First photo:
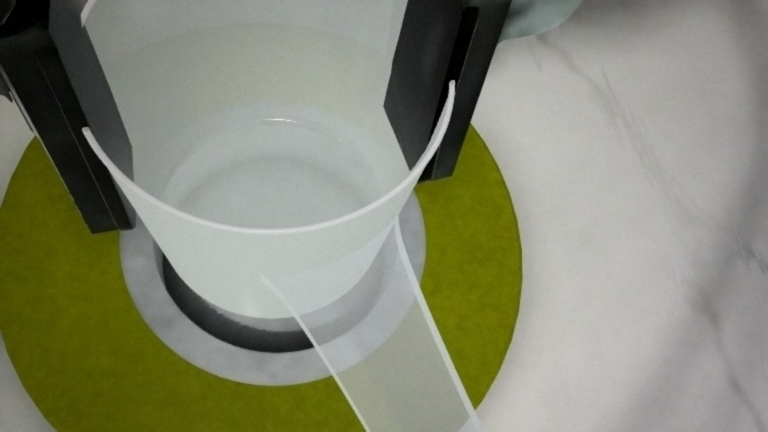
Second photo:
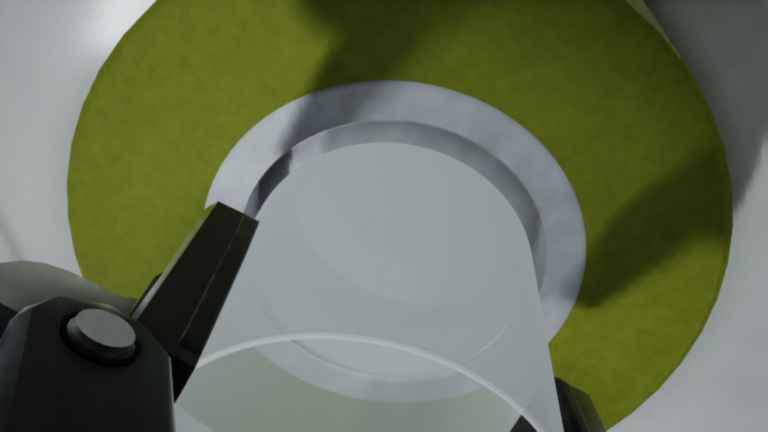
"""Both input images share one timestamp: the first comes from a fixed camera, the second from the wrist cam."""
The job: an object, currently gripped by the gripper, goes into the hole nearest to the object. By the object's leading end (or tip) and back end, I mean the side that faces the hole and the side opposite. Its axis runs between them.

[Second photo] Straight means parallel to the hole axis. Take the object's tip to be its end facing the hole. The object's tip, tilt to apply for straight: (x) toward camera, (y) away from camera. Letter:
x

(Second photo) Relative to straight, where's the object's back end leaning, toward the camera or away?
It's leaning toward the camera.

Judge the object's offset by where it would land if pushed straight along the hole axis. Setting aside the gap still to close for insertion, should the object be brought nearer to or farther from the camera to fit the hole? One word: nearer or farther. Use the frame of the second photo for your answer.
farther

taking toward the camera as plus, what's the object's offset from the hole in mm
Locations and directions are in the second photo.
+2.3 mm

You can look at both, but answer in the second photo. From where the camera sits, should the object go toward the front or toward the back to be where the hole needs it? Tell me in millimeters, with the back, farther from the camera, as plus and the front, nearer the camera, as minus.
+2.3 mm

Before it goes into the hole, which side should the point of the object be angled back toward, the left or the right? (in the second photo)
It should be angled back toward the left.

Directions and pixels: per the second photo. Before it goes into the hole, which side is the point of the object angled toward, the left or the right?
It's angled toward the right.
